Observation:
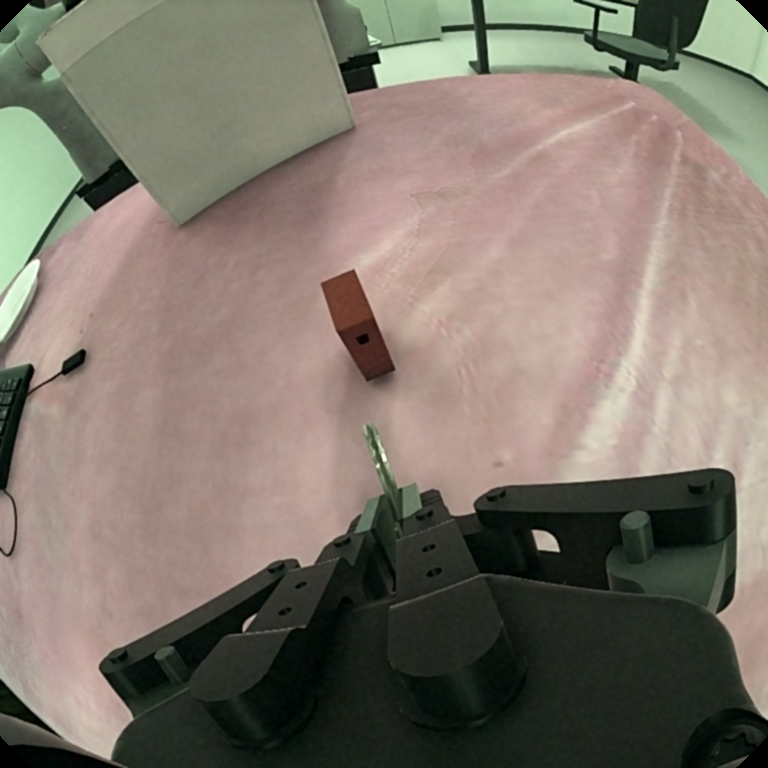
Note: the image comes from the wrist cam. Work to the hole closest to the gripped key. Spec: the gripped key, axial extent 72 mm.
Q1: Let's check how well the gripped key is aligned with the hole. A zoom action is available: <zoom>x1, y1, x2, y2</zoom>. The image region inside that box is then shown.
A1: <zoom>220, 290, 470, 540</zoom>
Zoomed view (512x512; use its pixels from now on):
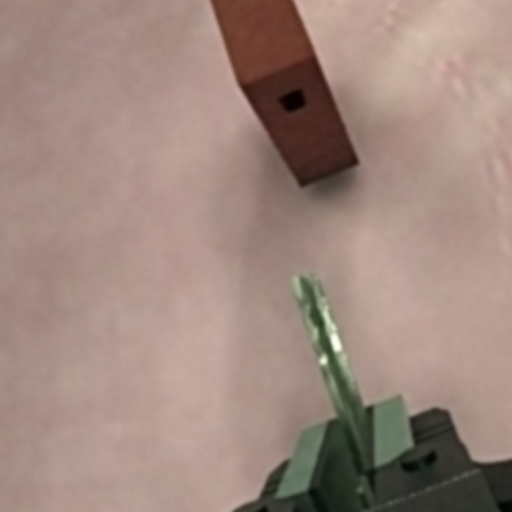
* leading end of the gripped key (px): (304, 274)
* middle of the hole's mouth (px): (293, 101)
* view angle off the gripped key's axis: 74 degrees
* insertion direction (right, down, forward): [-0.33, -0.84, 0.43]
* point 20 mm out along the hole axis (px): (323, 181)
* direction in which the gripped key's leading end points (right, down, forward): [-0.33, -0.87, 0.35]
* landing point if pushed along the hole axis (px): (253, 126)

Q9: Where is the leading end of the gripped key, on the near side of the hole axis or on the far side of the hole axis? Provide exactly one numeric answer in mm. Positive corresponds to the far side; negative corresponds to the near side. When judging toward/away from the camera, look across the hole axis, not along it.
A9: 3.8

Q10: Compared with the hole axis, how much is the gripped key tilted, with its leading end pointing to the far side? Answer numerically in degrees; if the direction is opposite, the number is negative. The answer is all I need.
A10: -5

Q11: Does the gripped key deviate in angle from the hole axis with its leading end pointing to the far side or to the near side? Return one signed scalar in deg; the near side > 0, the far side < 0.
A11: 5

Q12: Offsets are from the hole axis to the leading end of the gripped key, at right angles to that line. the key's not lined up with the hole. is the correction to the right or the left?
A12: to the right

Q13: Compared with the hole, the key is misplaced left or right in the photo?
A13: Left
